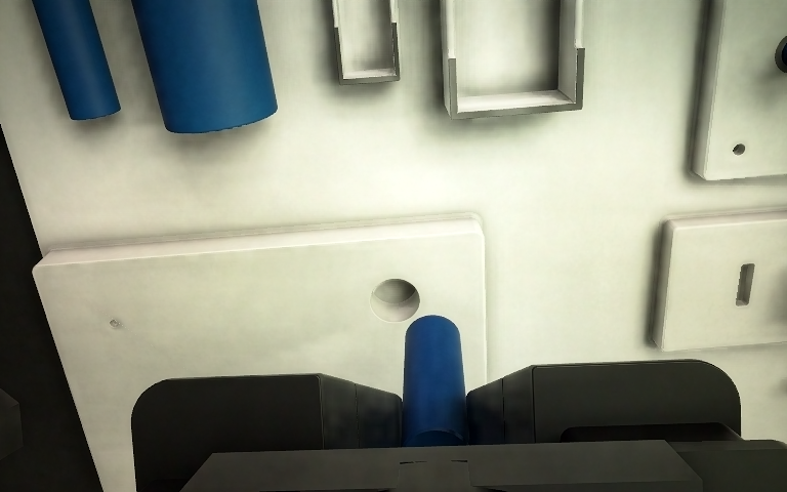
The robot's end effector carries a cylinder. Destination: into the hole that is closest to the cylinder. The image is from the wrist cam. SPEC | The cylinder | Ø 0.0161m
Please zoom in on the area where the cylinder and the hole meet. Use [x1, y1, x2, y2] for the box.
[250, 132, 610, 492]
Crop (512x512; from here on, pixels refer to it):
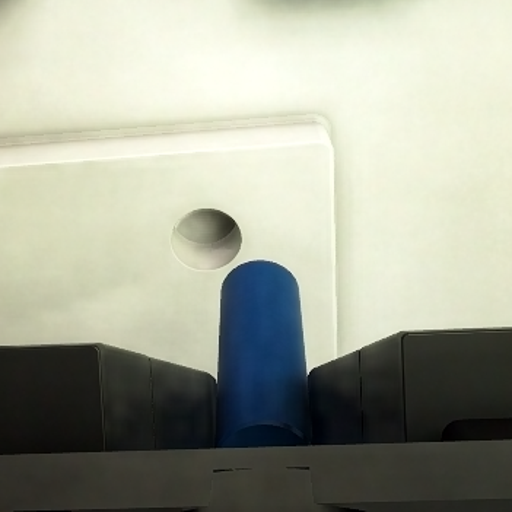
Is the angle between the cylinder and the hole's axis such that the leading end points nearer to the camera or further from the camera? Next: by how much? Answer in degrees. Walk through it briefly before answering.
If it were straight, the cylinder would be seen about 32° from end-on
It's seen about 33° from end-on
Its tail end leans 33 - 32 = 1° further from the camera, so its leading end points nearer to the camera
Answer: 1 degree nearer
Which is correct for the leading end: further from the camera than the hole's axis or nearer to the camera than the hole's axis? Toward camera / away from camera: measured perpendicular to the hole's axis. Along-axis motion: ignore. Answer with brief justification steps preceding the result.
Leading end at [260, 292], hole at [206, 240]
Gap along the axis ≈ 33.4 mm
Pushed straight in, it lands at [248, 217]
Its miss has a component of 18.5 px nearer to the camera
Scale that way ≈ 3.71 px/mm
Offset = 18.5 / 3.71 = 5.0 mm
Answer: Nearer
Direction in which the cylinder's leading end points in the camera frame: [0.04, -0.43, 0.90]
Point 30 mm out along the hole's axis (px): [210, 308]
